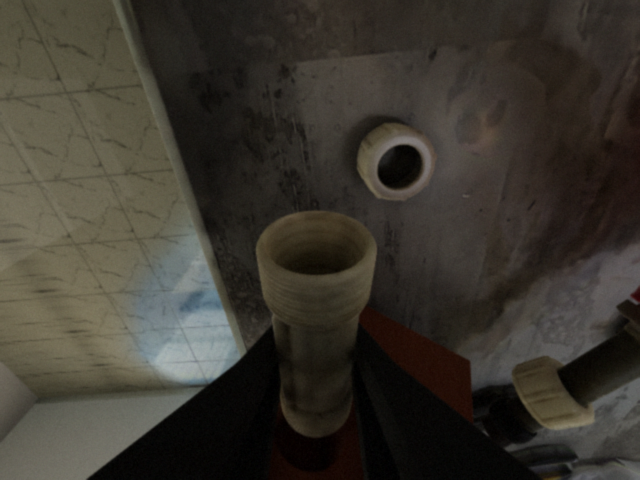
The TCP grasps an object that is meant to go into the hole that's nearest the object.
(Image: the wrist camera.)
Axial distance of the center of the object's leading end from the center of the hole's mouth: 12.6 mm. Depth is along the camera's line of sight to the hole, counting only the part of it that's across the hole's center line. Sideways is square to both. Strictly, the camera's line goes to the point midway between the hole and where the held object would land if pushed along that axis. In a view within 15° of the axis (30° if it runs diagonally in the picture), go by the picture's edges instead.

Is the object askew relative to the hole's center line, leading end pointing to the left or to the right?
Right
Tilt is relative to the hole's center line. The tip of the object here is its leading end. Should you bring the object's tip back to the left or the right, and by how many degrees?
The left, 10°
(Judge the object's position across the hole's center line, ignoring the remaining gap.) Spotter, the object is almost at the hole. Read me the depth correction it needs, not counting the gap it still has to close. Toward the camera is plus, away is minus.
+4.4 mm
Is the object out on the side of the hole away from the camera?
Yes
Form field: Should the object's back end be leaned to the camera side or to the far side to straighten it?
The back end should be leaned 12° to the far side.
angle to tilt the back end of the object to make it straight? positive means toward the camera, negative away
-12°
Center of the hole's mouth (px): (310, 425)
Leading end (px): (316, 398)
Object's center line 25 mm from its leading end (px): (316, 368)
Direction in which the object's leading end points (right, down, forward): [-0.01, 0.81, 0.59]
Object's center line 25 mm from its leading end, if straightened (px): (332, 362)
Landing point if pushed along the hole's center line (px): (309, 413)
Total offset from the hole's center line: 5.0 mm
